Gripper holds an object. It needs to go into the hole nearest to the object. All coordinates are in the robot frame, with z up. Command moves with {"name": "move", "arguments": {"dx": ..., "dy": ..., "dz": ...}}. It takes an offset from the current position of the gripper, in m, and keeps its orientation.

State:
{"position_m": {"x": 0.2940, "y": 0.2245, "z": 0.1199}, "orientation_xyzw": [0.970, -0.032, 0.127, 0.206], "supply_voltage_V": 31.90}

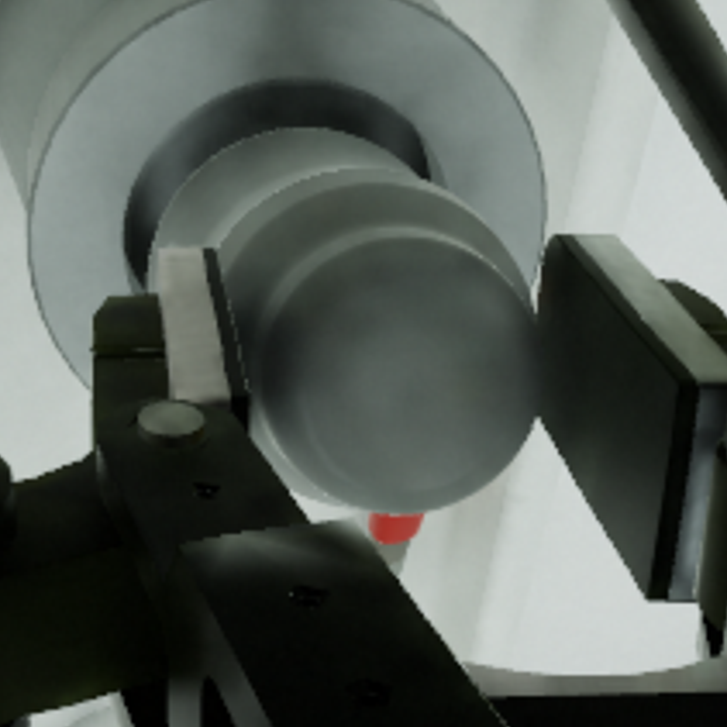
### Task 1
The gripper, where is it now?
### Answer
{"x": 0.2940, "y": 0.2245, "z": 0.1199}

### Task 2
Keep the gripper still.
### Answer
{"name": "move", "arguments": {"dx": 0.0000, "dy": 0.0000, "dz": 0.0000}}
